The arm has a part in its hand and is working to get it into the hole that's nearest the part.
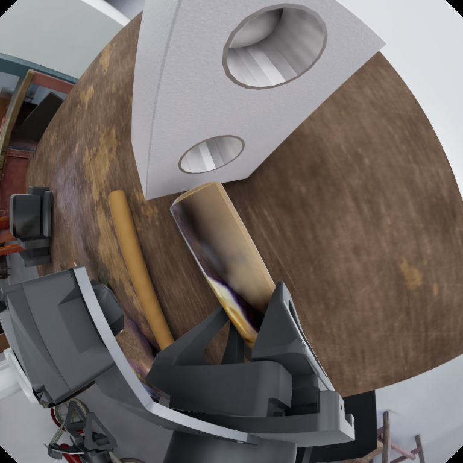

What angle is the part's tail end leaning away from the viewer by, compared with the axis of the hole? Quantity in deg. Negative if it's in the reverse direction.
13
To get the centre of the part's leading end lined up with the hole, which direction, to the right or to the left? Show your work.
Leading end at [193, 191], hole at [212, 156]
Gap along the axis ≈ 18.3 mm
Pushed straight in, it lands at [184, 166]
Its miss has a component of 29.6 px to the left
Scale that way ≈ 1.58 px/mm
Offset = 29.6 / 1.58 = 18.7 mm
So: right
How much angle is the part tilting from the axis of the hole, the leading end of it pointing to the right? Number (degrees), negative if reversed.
-7
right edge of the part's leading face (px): [215, 180]
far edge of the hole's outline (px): [214, 168]
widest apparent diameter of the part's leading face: 50 px
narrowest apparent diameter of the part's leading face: 7 px
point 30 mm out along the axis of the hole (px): [228, 198]
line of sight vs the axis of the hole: 63°
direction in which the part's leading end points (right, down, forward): [-0.46, -0.88, -0.11]
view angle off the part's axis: 82°
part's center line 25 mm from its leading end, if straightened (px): [206, 229]
